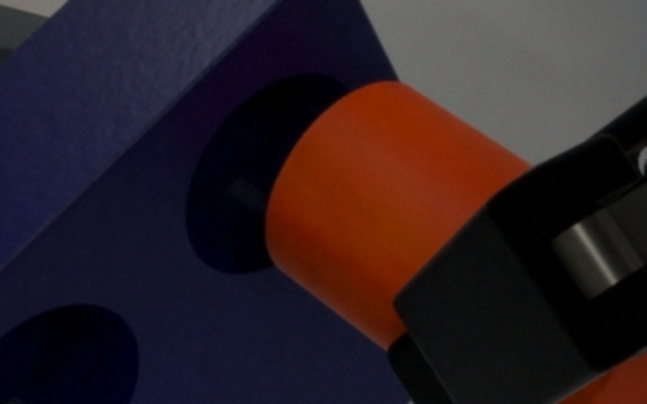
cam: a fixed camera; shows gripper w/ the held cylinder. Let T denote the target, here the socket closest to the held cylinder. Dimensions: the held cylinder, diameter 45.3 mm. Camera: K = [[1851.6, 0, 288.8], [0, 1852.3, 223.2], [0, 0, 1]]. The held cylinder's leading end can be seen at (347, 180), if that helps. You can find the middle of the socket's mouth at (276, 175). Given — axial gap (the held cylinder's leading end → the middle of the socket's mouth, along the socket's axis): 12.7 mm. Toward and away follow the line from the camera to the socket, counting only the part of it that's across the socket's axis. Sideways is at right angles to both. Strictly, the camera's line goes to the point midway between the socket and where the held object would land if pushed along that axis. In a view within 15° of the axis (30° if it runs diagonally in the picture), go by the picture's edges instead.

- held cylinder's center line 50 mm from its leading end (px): (530, 309)
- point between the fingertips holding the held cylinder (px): (503, 346)
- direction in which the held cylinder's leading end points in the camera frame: [-0.67, -0.50, 0.55]
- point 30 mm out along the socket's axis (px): (372, 246)
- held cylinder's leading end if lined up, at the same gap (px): (316, 204)
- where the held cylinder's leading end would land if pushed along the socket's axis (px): (308, 151)
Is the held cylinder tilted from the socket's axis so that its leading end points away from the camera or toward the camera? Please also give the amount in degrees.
toward, 4 deg
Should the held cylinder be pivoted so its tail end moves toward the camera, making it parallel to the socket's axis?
yes
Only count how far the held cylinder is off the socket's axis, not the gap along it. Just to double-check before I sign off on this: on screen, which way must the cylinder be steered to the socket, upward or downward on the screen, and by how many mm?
Downward, 7.8 mm
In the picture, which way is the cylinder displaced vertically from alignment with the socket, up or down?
Up
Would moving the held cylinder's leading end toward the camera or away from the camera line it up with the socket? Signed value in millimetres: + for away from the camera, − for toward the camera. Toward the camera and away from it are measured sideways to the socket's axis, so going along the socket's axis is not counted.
-3.6
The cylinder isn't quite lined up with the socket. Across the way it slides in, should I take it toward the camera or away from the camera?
toward
